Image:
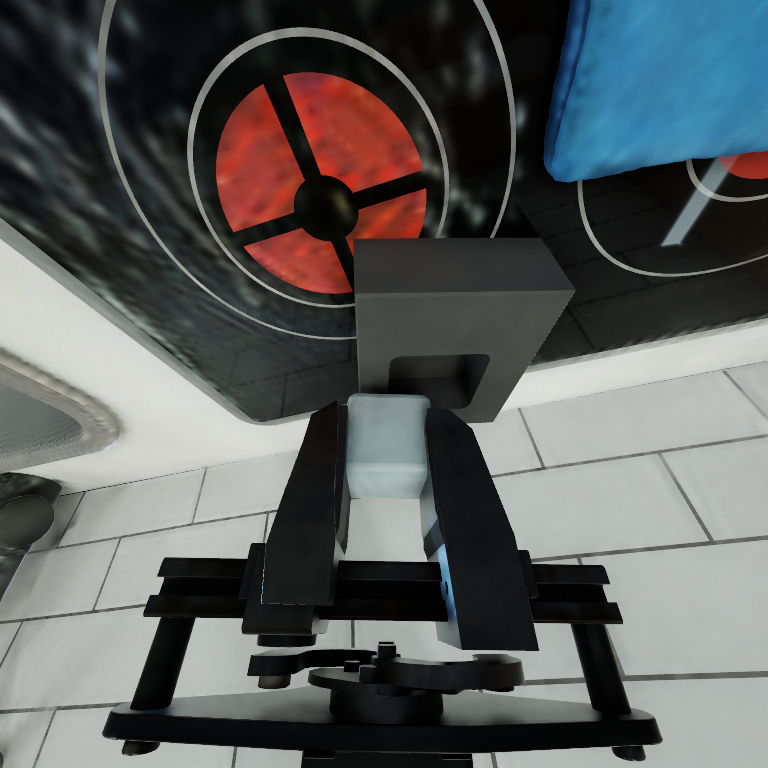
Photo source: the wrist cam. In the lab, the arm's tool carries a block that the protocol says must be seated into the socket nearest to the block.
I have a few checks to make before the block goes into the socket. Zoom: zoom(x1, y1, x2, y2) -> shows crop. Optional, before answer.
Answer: zoom(300, 280, 600, 580)
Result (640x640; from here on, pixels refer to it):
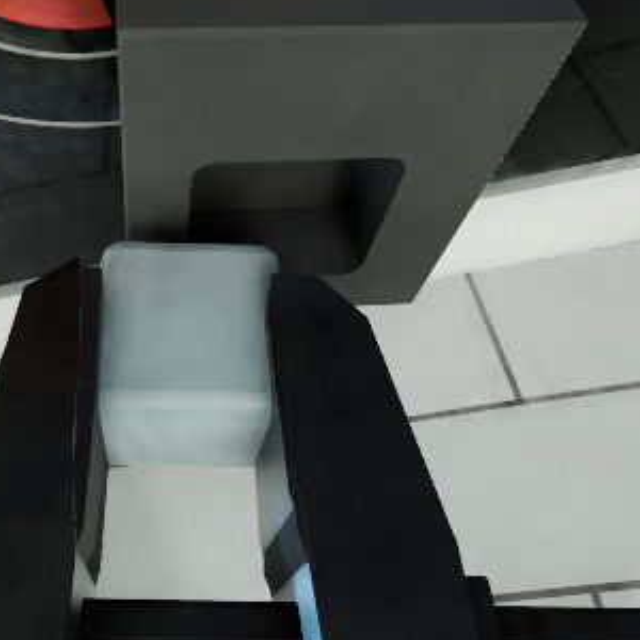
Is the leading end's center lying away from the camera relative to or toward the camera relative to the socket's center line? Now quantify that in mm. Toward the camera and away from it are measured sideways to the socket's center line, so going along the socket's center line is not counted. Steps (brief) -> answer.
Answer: Leading end at (187, 282), socket at (285, 226)
Gap along the axis ≈ 5.2 mm
Pushed straight in, it lands at (184, 254)
Its miss has a component of 13.7 px away from the camera
Scale that way ≈ 3.63 px/mm
Offset = 13.7 / 3.63 = 3.8 mm
Answer: away, 3.8 mm
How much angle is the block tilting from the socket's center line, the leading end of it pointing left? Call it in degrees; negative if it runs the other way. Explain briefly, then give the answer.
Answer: Leading end at (187, 282)
20 mm back along its center line: (186, 409)
If it were straight, that would be at (198, 408)
The difference has a component of 12.0 px left
At about 7.33 px/mm, that's 12.0 / 7.33 = 1.6 mm
Its tail end leans asin(1.6 / 20) = 5° that way, so its leading end points right
Answer: -5
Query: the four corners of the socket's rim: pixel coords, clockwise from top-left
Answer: (192, 163), (412, 156), (357, 274), (183, 281)
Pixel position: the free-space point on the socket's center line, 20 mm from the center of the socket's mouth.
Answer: (310, 346)
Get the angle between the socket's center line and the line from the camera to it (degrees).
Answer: 55 deg
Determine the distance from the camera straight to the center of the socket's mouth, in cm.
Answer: 10.4 cm
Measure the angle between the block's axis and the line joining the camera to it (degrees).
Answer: 59 deg
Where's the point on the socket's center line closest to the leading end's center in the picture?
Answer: (291, 254)
